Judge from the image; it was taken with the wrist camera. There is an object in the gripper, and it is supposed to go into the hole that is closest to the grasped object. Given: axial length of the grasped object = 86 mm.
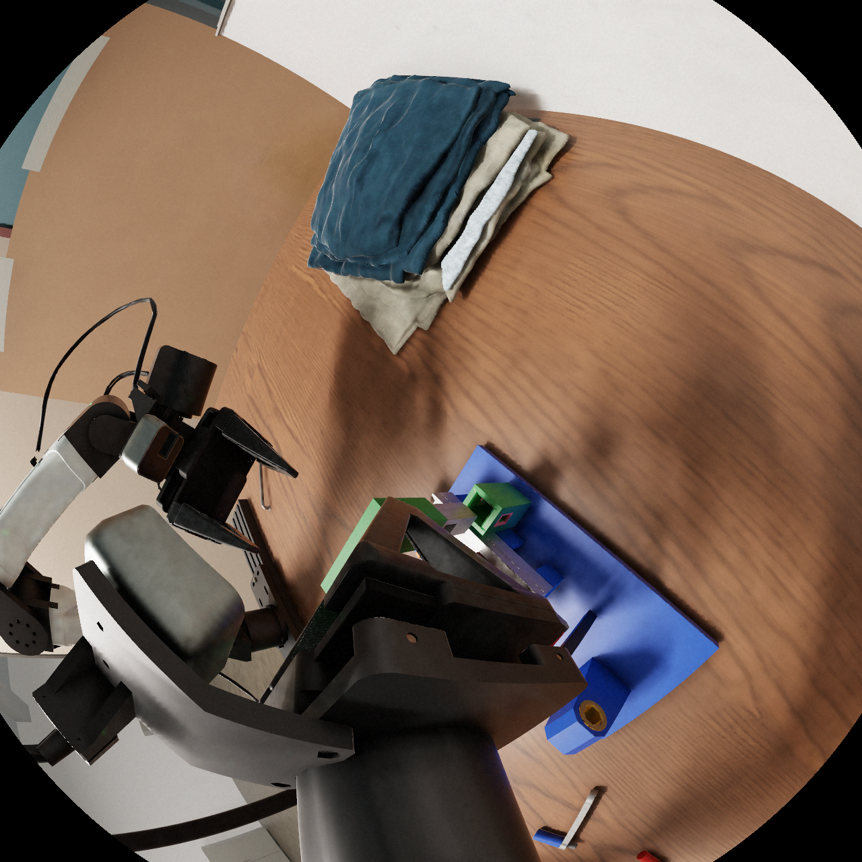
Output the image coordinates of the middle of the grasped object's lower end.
(467, 517)
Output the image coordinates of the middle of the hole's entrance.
(478, 509)
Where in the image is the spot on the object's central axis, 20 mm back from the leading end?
(451, 519)
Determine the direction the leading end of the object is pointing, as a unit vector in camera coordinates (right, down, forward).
[0.55, 0.14, 0.82]
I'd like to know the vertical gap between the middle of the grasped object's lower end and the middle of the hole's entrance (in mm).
12.9
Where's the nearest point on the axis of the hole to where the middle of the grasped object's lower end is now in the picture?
(468, 511)
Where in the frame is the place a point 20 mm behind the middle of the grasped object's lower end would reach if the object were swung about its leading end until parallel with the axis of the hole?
(448, 520)
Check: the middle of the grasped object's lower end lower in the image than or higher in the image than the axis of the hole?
Lower
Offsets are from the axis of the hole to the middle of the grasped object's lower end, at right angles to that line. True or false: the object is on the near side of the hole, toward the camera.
False
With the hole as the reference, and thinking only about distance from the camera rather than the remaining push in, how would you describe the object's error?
Further from the camera than the target
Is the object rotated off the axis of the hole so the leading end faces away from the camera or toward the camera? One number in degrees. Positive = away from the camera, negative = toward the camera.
5
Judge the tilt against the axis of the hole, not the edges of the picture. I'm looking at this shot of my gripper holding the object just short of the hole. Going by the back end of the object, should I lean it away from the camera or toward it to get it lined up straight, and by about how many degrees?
Away from the camera, 5°
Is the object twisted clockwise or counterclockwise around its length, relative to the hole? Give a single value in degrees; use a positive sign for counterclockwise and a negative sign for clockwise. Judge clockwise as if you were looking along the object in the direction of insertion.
0
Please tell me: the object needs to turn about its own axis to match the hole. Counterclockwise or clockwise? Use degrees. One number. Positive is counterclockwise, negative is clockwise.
0
